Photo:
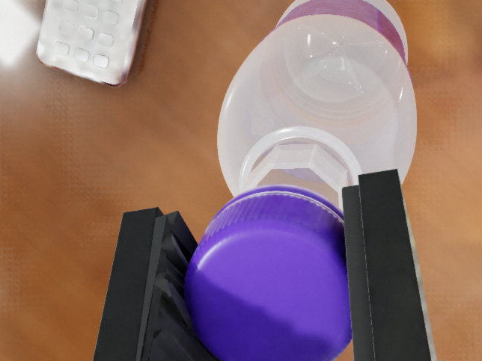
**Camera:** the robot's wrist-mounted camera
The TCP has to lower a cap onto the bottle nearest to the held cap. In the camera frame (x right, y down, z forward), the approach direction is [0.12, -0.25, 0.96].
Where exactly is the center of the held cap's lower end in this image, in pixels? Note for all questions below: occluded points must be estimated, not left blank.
(283, 258)
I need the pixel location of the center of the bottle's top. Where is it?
(293, 211)
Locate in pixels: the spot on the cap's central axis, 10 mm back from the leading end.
(275, 285)
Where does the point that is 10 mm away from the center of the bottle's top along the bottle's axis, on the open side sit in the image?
(287, 230)
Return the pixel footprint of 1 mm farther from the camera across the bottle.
4.1
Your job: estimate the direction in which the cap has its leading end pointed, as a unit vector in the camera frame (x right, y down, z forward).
[0.12, -0.27, 0.96]
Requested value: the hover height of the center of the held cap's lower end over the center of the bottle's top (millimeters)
27.6
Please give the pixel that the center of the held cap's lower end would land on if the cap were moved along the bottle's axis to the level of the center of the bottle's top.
(298, 201)
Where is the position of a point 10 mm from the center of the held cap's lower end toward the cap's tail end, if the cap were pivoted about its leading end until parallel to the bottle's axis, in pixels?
(275, 284)
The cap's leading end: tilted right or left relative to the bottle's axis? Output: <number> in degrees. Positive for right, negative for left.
0
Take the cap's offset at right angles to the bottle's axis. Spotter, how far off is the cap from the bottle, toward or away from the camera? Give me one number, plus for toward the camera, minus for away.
+2.8 mm
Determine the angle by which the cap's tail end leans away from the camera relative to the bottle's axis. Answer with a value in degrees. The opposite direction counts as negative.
1
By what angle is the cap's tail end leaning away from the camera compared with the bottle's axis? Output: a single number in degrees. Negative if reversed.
1
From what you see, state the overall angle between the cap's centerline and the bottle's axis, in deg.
1
